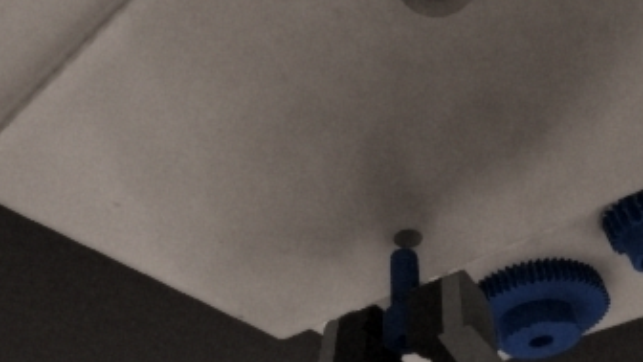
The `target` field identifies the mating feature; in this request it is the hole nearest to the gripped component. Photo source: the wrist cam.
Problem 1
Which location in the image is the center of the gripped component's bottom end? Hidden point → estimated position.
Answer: (404, 257)
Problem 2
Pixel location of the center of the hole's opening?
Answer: (408, 239)
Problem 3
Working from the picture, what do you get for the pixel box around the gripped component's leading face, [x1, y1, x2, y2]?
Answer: [390, 247, 417, 266]
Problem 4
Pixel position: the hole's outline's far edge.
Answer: (408, 248)
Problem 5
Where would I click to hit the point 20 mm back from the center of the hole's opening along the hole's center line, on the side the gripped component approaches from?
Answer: (412, 294)
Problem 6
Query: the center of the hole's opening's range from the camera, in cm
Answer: 13.1 cm
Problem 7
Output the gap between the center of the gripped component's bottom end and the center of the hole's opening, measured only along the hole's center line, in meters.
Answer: 0.0068 m
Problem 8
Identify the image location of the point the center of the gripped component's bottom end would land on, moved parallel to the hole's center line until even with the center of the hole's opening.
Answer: (402, 239)
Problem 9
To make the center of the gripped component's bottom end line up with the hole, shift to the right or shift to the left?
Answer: Right
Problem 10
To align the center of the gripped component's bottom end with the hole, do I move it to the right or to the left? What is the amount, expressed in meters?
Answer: Right, 0.0016 m
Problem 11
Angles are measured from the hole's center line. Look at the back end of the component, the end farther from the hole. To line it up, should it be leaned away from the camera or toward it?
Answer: Away
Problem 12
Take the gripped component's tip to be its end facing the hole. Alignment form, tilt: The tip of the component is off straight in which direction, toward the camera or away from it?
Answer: The tip is off straight by 4° away from the camera.
